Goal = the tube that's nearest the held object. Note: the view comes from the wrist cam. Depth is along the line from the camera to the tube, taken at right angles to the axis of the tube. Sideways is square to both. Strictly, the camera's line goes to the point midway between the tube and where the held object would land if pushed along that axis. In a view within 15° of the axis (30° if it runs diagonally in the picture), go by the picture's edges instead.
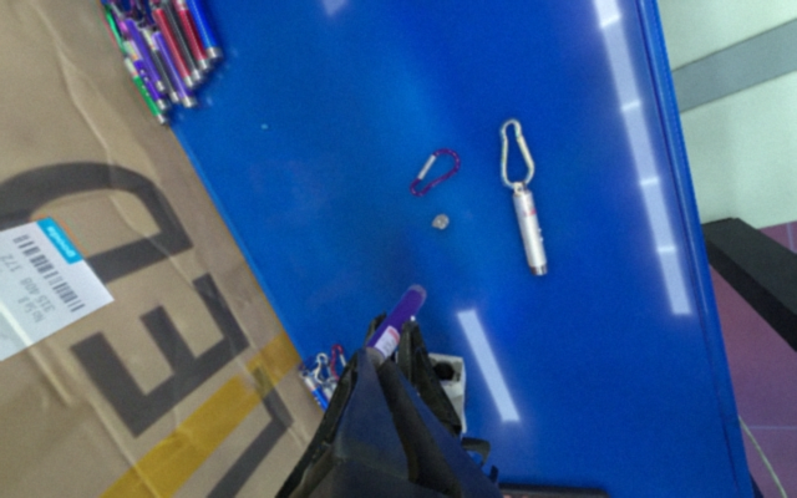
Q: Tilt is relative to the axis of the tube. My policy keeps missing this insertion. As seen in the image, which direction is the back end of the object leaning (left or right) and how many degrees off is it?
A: Right, 23 degrees
